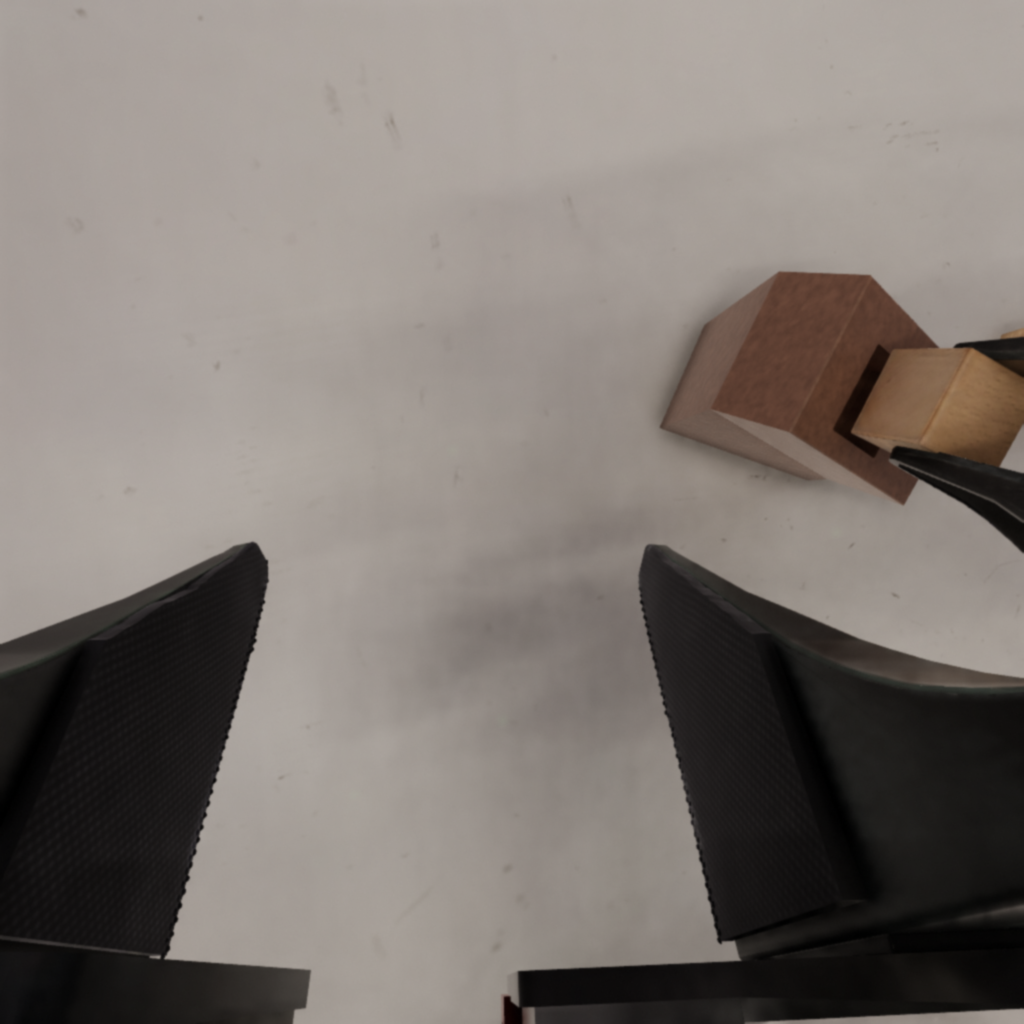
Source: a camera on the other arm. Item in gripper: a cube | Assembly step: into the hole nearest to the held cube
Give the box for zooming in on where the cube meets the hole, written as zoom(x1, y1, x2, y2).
zoom(704, 280, 1024, 600)
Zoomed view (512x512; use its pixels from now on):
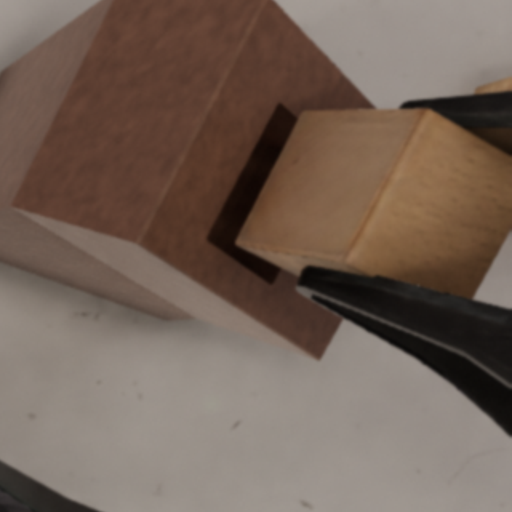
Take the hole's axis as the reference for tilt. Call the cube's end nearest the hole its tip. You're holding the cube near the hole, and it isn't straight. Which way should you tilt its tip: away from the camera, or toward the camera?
toward
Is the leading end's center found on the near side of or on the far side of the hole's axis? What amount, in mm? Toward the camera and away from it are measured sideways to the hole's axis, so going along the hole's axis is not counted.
2 mm to the near side
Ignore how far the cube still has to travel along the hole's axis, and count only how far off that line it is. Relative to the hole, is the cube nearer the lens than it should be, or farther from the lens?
Nearer
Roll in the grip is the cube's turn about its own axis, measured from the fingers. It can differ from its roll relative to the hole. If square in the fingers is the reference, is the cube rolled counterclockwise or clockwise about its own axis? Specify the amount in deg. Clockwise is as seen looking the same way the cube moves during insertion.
1° counterclockwise
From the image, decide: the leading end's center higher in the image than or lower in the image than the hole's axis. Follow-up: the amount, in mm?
0 mm
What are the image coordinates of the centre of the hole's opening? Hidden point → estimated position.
[275, 198]
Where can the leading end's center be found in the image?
[319, 205]
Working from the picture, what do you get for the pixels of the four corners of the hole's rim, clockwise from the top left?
[279, 101], [341, 159], [271, 285], [205, 239]
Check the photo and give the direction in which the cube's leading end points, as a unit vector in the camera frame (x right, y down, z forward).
[-0.17, -0.24, 0.96]
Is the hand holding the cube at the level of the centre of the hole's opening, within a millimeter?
No
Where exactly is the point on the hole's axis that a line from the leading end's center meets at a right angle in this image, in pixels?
[323, 208]
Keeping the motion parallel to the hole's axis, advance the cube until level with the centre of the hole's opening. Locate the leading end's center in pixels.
[271, 194]
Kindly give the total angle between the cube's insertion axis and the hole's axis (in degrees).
20
